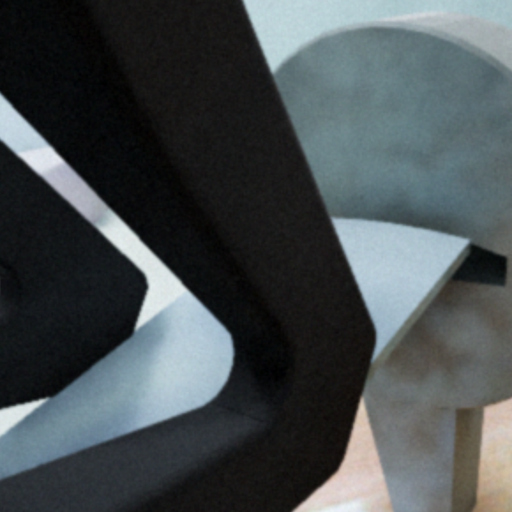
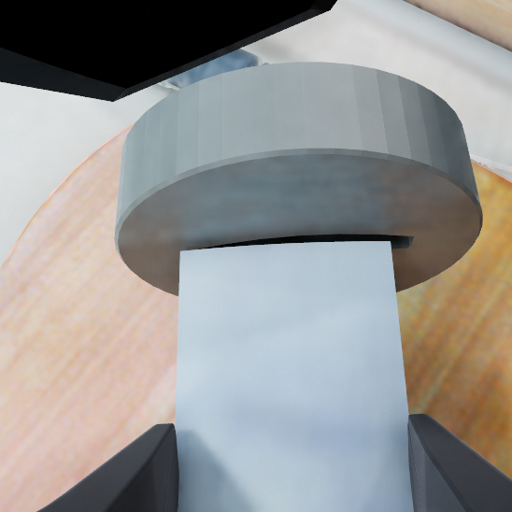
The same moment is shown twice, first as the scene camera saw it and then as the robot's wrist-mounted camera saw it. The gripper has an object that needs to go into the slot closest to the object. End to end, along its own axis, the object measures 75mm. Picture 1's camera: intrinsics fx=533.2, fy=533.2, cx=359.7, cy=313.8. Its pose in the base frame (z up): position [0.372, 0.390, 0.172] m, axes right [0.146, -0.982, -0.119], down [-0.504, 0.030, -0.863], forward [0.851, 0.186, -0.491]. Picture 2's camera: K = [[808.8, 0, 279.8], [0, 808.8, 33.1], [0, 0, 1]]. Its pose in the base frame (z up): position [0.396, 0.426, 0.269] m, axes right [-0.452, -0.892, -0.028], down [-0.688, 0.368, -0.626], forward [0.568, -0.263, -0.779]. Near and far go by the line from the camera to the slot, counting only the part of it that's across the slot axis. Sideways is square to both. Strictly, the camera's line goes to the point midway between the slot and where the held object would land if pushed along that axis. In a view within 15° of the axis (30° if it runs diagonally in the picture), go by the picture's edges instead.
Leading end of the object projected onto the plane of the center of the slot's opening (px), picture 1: (369, 226)
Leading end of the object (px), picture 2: (285, 246)
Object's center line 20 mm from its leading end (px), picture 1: (283, 307)
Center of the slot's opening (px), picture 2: (299, 245)
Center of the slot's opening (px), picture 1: (384, 248)
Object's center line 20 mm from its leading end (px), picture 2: (290, 378)
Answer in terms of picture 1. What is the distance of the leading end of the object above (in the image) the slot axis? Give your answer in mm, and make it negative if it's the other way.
4
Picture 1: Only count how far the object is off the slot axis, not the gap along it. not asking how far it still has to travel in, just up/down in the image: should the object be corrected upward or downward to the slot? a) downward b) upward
a
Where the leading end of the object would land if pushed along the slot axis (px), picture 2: (284, 238)
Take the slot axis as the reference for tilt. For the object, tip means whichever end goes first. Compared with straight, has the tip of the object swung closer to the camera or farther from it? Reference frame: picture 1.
closer
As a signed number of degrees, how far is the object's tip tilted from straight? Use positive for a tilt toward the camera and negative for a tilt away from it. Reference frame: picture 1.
+6°
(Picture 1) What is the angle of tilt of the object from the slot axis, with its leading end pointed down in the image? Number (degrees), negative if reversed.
-6
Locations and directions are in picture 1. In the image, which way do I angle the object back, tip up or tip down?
Tip down
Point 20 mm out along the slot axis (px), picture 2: (307, 369)
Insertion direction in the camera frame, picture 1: [0.53, -0.47, 0.70]
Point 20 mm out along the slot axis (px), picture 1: (306, 308)
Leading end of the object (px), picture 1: (364, 230)
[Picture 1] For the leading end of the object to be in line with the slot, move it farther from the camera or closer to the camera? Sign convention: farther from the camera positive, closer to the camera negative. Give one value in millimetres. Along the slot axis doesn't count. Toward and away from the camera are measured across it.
0
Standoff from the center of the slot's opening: 1 mm
